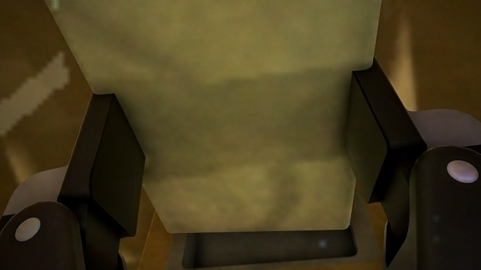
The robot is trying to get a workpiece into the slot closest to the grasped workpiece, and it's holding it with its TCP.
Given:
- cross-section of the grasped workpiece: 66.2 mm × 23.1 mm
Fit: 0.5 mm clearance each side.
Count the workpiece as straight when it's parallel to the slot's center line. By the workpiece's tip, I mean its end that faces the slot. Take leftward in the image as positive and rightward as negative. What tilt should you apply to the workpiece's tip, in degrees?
-7°
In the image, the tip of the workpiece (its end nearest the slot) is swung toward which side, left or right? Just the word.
left
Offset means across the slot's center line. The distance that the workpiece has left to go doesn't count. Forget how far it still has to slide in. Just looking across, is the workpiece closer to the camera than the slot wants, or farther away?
farther away
